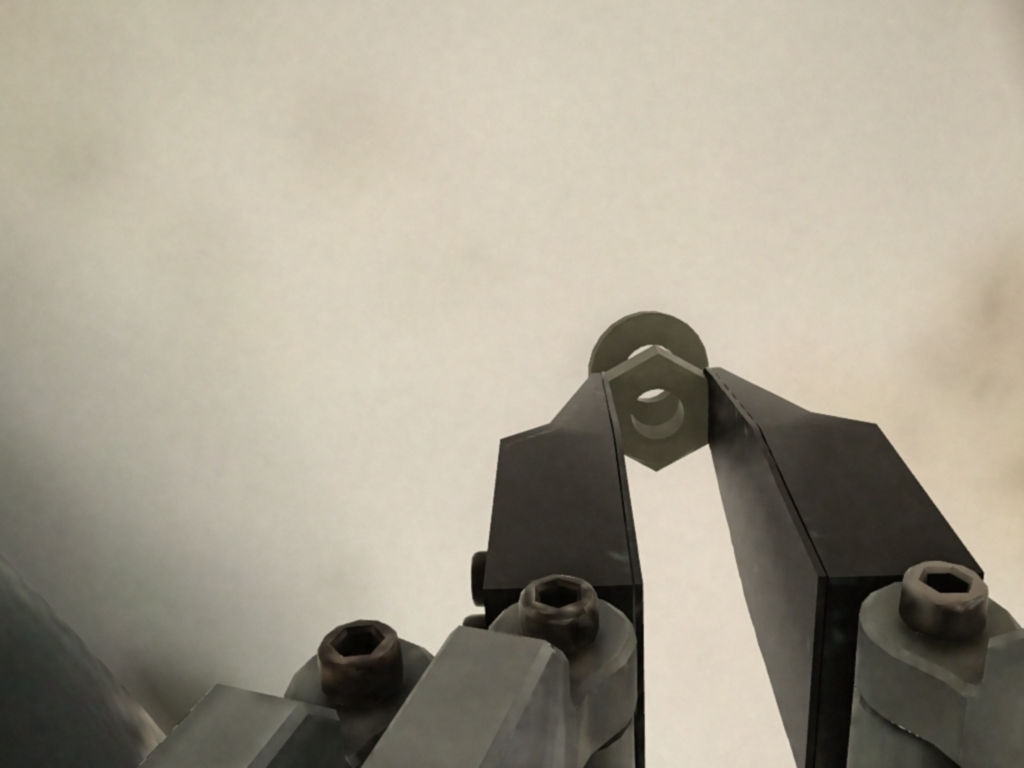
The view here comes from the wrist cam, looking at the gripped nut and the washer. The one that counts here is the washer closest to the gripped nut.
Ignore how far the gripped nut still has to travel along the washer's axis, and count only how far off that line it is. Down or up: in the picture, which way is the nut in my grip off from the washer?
down

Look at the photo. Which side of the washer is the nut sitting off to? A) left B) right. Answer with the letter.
A

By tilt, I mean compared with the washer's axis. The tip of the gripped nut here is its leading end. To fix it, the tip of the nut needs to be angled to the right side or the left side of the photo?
It needs to be angled to the left side.

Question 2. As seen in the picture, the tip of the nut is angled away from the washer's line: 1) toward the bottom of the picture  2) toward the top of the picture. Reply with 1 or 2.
2

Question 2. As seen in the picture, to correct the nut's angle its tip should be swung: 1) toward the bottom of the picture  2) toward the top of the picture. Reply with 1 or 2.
1
